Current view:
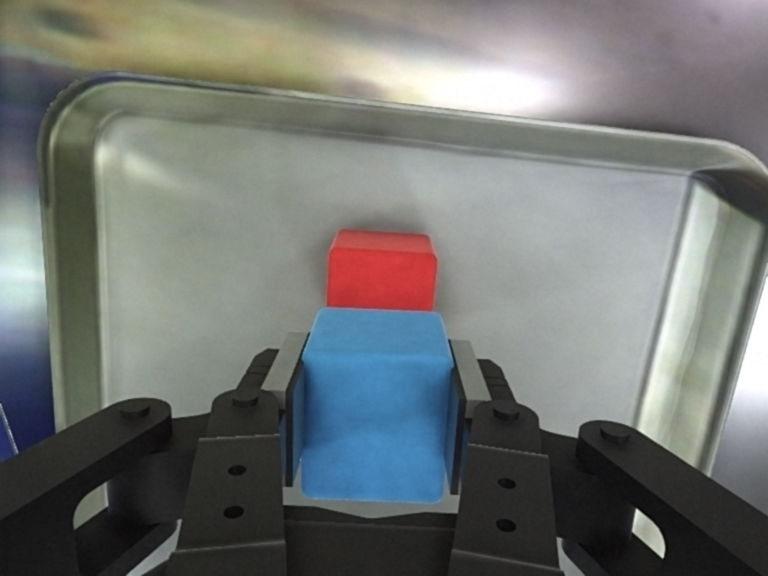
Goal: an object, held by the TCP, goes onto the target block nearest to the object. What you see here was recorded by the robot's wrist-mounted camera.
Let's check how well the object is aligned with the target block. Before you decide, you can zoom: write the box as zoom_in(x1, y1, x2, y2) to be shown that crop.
zoom_in(270, 190, 580, 500)
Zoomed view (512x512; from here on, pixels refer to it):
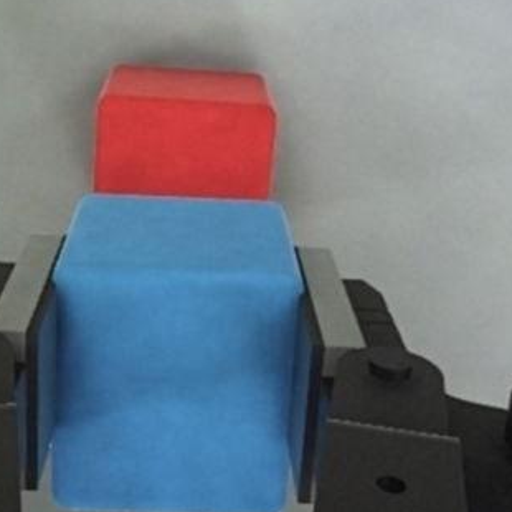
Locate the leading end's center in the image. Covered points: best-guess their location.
(178, 298)
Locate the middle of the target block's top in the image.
(181, 199)
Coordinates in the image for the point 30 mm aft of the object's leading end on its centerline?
(173, 384)
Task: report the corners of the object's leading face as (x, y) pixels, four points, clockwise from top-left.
(81, 190), (283, 199), (268, 399), (79, 392)
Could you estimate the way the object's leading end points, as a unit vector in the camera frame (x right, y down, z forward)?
[0.01, -0.28, 0.96]
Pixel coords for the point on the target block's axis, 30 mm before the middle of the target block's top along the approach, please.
(179, 254)
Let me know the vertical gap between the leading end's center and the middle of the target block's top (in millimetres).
32.3 mm
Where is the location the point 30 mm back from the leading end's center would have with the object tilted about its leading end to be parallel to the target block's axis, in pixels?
(174, 385)
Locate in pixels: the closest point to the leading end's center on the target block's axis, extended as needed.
(178, 259)
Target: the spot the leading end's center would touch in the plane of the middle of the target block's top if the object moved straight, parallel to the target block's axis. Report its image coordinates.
(180, 232)
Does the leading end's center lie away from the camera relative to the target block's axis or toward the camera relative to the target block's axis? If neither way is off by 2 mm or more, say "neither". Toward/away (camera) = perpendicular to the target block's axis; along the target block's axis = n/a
Away
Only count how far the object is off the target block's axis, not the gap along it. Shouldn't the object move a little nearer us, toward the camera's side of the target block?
Yes
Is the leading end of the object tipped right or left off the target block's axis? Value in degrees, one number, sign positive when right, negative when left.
0.3
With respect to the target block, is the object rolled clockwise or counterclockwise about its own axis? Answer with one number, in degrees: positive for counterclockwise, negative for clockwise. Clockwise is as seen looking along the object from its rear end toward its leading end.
1.5
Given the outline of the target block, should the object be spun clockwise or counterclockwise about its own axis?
Clockwise
